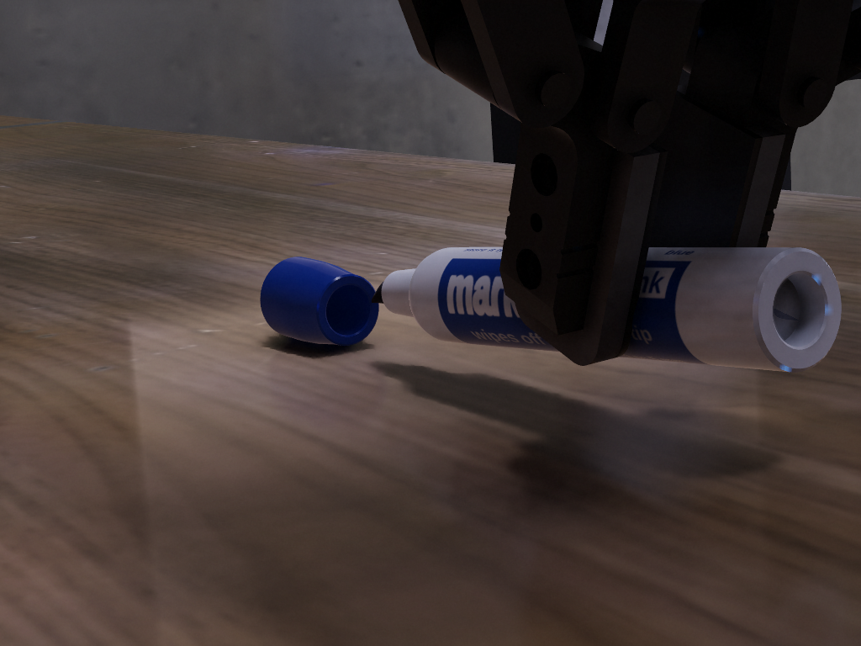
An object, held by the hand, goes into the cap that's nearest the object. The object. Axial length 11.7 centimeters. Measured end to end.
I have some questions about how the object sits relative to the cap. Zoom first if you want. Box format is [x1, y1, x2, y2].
[290, 190, 460, 360]
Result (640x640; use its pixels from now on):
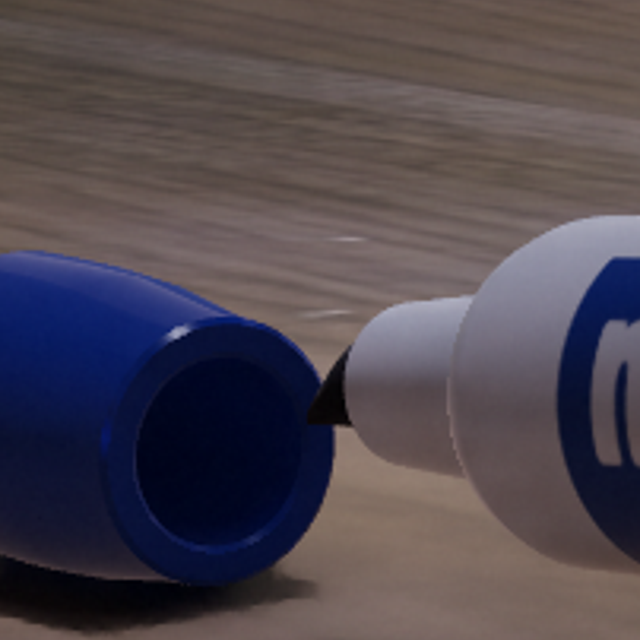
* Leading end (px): (317, 396)
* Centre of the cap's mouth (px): (221, 452)
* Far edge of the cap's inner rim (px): (300, 471)
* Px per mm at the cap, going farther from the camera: 15.3
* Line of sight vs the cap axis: 31°
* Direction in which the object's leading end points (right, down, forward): [-0.55, -0.04, 0.83]
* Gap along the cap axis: 11 mm
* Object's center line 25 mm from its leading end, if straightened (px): (569, 454)
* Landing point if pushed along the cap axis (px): (212, 372)
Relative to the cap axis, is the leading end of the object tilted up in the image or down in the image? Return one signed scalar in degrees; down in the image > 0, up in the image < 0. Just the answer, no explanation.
+5
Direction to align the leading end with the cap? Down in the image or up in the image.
Down
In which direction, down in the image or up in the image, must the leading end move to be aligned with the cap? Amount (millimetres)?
Down, 4 mm
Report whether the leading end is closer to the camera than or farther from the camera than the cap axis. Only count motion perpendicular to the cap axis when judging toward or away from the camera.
Closer
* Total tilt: 5°
